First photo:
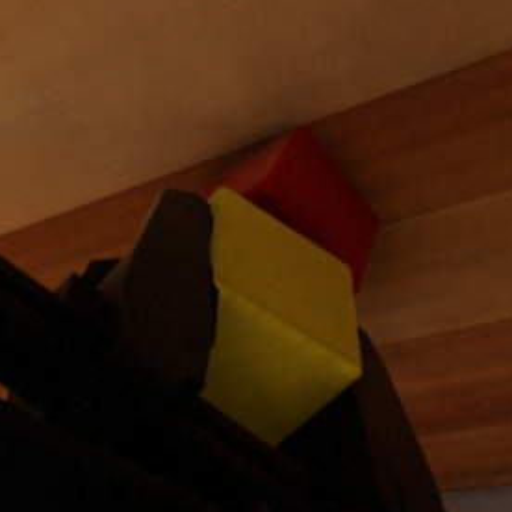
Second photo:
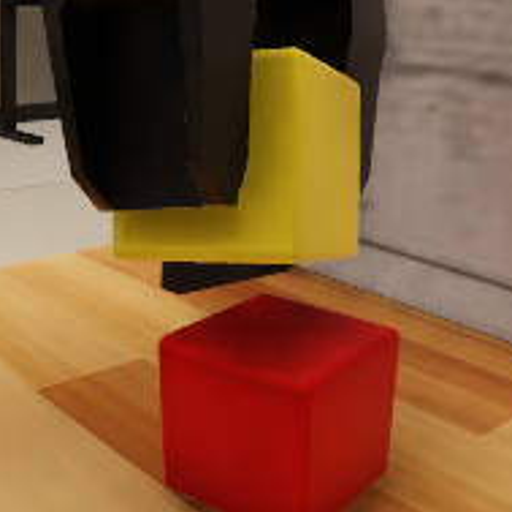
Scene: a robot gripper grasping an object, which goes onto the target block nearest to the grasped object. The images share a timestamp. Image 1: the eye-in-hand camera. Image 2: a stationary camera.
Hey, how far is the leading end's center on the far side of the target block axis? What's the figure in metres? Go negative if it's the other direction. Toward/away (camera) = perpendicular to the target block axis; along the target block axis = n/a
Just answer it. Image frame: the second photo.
-0.0020
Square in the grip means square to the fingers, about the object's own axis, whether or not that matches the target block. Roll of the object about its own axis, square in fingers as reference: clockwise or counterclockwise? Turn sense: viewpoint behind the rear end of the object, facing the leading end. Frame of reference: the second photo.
Counterclockwise
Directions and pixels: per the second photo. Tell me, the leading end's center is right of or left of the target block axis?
Left
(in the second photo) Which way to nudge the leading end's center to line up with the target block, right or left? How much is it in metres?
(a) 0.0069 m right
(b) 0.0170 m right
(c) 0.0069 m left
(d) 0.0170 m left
a
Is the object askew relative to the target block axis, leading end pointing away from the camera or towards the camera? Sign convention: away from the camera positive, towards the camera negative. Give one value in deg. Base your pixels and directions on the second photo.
-15
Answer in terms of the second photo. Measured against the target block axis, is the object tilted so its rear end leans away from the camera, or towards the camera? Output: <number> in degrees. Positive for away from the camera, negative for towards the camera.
15
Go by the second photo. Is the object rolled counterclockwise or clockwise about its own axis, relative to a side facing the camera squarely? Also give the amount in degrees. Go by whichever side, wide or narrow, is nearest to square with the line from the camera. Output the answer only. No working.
Clockwise, 25 degrees
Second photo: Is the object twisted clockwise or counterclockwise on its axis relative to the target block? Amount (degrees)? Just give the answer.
Counterclockwise, 13 degrees
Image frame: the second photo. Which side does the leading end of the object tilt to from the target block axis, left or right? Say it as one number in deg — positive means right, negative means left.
2
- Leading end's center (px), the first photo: [239, 275]
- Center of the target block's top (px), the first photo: [258, 270]
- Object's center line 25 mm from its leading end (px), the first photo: [235, 366]
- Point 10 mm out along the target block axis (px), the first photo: [244, 298]
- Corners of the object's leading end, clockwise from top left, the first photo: [221, 180], [353, 265], [255, 358], [131, 284]
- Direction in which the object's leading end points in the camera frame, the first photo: [0.10, -0.57, 0.82]
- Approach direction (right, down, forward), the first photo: [0.35, -0.52, 0.78]
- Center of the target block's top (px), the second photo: [282, 331]
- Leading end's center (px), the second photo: [241, 258]
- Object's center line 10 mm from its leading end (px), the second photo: [242, 194]
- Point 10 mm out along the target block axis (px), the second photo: [285, 272]
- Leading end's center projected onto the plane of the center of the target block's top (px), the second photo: [239, 334]
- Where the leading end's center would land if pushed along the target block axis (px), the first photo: [257, 240]
